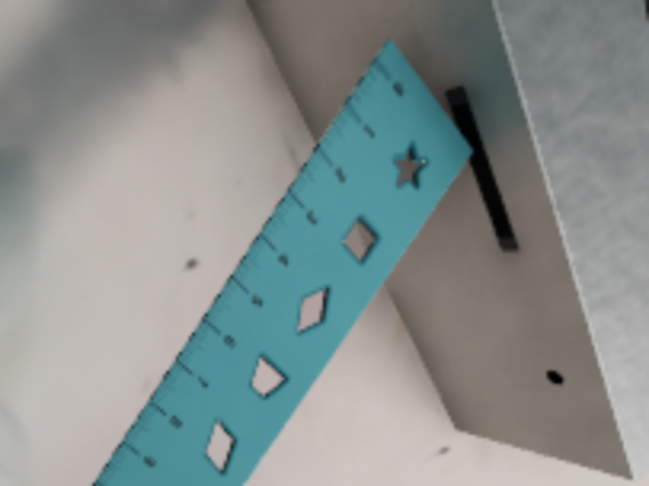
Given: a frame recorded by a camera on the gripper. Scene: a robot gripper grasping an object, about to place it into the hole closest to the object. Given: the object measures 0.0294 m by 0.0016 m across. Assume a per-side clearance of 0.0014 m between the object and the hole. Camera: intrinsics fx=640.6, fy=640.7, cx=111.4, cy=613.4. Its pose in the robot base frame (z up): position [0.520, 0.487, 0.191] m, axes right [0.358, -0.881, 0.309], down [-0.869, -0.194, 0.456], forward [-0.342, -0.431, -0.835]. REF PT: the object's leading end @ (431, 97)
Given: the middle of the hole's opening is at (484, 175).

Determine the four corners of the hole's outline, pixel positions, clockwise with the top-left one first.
(451, 106), (467, 102), (513, 237), (498, 238)
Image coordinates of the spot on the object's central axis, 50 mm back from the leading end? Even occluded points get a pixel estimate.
(292, 304)
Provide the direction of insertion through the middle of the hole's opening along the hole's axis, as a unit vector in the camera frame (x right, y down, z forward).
[0.71, -0.70, -0.12]
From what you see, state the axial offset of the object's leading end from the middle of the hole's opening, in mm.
3 mm
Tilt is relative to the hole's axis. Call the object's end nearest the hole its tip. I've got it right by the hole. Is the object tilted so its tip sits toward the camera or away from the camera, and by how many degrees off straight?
Tip away from the camera, 4°
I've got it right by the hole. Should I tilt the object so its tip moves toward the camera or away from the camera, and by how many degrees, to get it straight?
Tip toward the camera, 4°
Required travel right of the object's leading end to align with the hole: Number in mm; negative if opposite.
20
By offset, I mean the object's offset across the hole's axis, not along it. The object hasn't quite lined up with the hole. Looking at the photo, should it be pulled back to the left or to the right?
It should be pulled back to the right.
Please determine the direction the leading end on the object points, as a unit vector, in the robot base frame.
[0.94, -0.30, -0.14]
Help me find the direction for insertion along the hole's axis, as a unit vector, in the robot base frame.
[0.90, -0.44, 0.00]
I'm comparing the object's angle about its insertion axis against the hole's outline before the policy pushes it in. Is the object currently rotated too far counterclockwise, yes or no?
Yes.
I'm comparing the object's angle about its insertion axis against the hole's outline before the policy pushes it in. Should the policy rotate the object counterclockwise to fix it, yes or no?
No.
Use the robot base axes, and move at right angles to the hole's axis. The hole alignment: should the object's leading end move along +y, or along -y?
-y
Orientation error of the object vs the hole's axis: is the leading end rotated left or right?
Left
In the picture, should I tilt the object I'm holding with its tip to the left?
No
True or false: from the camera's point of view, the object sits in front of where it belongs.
True
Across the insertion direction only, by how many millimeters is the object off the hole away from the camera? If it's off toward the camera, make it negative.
-7 mm
